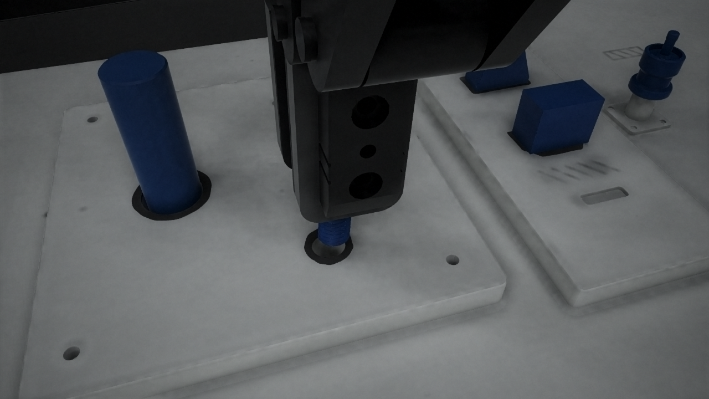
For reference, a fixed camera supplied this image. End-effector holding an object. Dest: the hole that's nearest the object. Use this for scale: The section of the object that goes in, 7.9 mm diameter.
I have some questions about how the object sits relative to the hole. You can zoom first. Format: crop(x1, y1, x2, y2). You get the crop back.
crop(270, 190, 370, 290)
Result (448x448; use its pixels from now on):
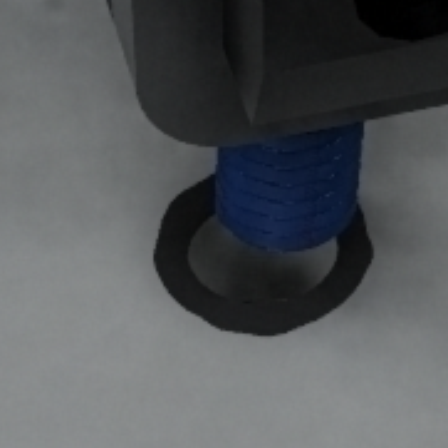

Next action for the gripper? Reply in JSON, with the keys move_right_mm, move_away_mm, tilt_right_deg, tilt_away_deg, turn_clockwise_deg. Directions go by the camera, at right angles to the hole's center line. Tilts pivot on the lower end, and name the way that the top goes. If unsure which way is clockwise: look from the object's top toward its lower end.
{"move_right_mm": -1.4, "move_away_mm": 2.0, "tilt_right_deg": -4, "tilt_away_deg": -2, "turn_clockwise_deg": 0}
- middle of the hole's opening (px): (262, 245)
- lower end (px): (285, 202)
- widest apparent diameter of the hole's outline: 153 px
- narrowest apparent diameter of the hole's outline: 114 px
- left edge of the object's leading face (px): (213, 201)
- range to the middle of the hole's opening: 13.7 cm
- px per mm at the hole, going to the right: 17.2
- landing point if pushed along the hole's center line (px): (288, 269)
